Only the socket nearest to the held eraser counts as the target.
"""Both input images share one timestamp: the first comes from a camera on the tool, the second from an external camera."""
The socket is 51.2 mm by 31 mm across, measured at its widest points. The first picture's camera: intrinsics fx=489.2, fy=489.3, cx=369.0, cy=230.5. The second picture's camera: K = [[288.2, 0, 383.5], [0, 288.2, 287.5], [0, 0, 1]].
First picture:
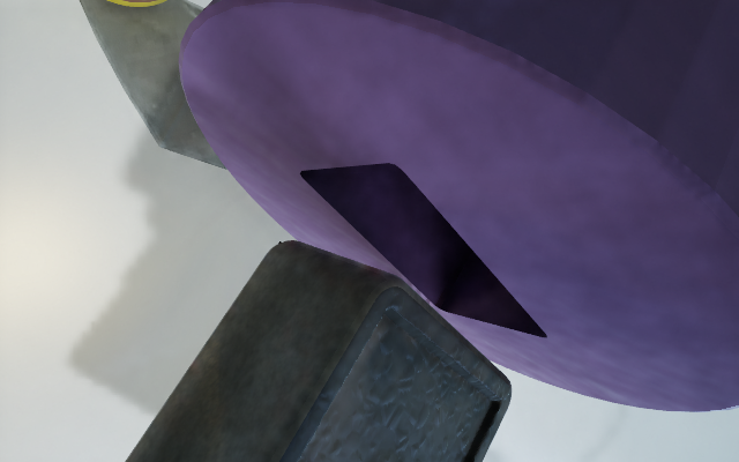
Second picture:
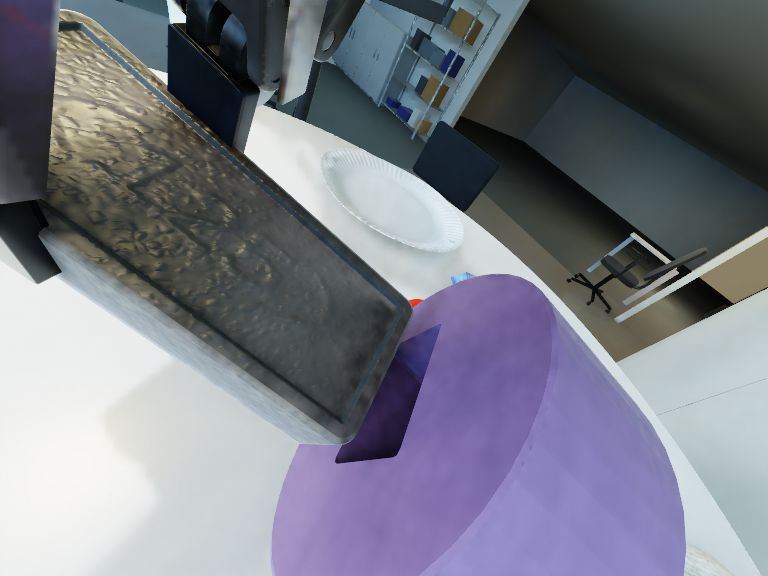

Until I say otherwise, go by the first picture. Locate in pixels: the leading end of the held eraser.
[406, 311]

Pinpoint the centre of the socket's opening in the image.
[423, 255]

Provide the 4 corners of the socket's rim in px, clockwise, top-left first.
[295, 171], [395, 162], [550, 339], [439, 310]

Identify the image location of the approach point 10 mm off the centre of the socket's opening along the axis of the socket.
[397, 298]

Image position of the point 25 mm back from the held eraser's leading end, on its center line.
[338, 431]

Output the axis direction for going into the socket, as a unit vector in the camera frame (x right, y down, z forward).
[0.52, -0.79, 0.32]

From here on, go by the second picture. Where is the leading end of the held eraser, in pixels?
[366, 375]

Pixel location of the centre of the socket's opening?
[392, 386]

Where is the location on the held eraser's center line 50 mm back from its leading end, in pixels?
[240, 275]

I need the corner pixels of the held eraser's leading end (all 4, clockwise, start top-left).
[373, 334], [417, 310], [353, 447], [310, 445]

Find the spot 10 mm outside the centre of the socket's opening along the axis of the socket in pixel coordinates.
[372, 367]

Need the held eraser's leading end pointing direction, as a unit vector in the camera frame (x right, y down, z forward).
[0.74, 0.65, 0.19]

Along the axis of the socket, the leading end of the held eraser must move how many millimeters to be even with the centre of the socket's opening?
10.6 mm

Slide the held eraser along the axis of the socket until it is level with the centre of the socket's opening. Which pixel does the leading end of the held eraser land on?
[388, 395]

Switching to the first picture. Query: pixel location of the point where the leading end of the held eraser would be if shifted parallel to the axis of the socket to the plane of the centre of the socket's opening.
[433, 266]

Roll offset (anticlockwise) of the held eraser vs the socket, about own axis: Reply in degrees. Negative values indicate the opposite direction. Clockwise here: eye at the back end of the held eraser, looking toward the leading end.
-8

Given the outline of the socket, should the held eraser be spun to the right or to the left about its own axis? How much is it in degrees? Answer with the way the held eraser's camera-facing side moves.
Left, 8 deg

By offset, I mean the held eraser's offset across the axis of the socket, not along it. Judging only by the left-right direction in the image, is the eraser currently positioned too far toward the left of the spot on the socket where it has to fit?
No

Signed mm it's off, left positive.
-2.7 mm

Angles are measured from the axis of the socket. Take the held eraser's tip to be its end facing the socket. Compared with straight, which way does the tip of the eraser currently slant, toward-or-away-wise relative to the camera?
Toward the camera

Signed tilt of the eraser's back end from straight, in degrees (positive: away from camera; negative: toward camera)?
+4°

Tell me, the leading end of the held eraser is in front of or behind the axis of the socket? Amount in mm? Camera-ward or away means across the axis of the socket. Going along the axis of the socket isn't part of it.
Behind, 2.5 mm

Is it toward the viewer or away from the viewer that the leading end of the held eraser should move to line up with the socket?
Toward
